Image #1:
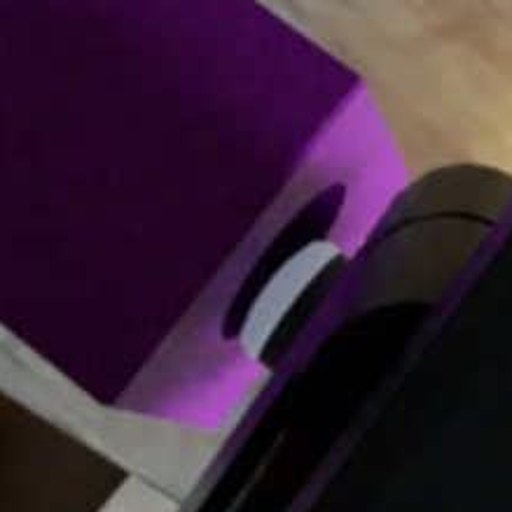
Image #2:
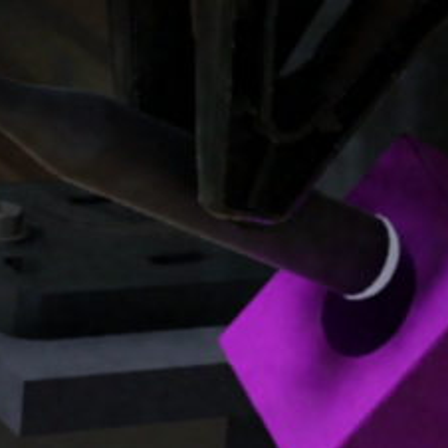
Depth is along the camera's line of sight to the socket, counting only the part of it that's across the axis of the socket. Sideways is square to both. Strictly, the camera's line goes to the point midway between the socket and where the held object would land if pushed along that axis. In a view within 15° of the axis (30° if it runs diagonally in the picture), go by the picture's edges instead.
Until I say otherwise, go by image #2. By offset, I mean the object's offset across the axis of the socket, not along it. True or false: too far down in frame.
False

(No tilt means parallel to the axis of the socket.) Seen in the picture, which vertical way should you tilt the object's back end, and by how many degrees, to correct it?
Up, 4°

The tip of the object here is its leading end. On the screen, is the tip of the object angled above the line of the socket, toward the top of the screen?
Yes

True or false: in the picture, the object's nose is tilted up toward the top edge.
True
